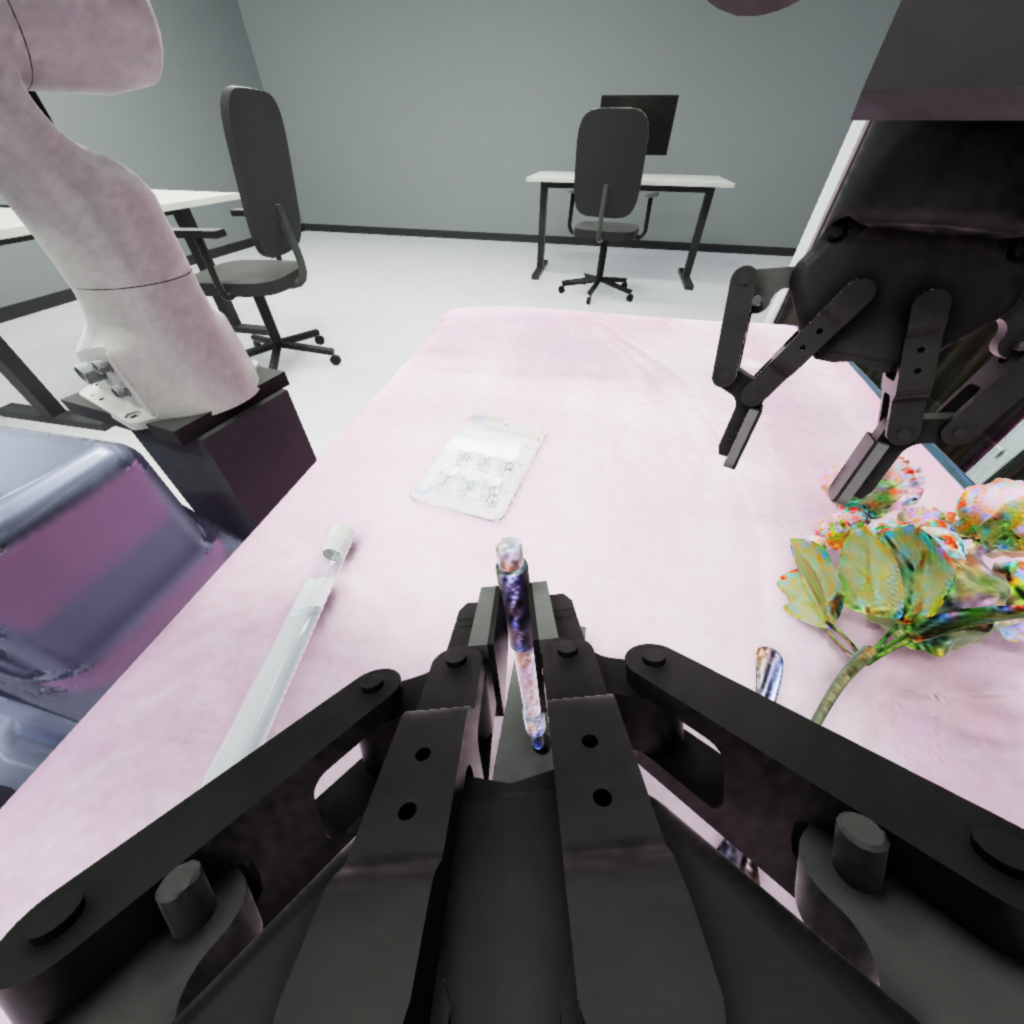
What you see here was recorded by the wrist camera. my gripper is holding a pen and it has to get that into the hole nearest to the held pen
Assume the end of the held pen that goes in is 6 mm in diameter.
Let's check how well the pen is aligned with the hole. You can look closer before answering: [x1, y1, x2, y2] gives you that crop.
[480, 710, 580, 810]
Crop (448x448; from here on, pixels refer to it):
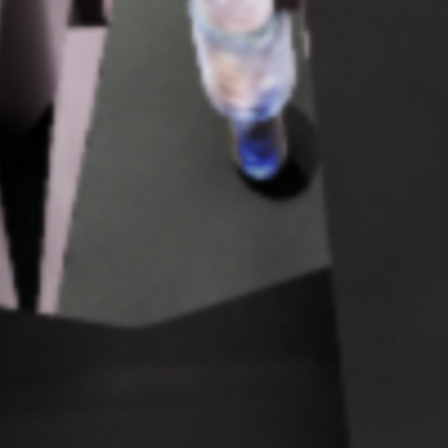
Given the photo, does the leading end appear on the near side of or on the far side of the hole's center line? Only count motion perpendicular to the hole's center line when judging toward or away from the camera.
Near side
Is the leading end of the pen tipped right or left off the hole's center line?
Right
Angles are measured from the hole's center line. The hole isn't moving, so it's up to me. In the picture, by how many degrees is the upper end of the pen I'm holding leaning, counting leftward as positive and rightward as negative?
8°
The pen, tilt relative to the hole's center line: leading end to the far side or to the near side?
Near side
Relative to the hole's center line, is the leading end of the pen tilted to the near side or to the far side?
Near side
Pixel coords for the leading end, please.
(260, 154)
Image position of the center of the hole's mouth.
(276, 149)
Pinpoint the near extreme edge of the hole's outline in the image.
(266, 198)
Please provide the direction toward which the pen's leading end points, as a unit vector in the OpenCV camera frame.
[0.11, 0.80, 0.59]
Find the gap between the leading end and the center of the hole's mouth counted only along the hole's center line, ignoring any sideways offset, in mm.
7.3
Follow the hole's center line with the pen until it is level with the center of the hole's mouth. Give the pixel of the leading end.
(257, 172)
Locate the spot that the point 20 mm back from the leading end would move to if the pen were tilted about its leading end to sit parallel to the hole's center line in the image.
(271, 99)
